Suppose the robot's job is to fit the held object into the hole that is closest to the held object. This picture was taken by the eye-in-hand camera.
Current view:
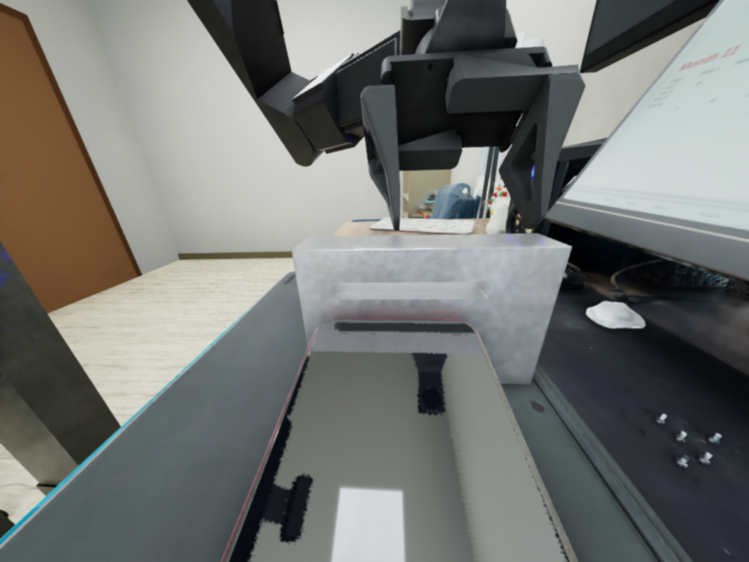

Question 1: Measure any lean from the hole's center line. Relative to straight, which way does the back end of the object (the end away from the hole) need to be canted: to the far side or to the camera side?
Camera side
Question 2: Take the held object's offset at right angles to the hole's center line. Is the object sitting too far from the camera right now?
Yes
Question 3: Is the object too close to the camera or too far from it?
Too far
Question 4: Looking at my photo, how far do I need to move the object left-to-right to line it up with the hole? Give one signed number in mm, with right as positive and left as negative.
+9.0 mm
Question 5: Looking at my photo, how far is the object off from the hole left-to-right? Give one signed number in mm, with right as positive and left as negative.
-9.0 mm
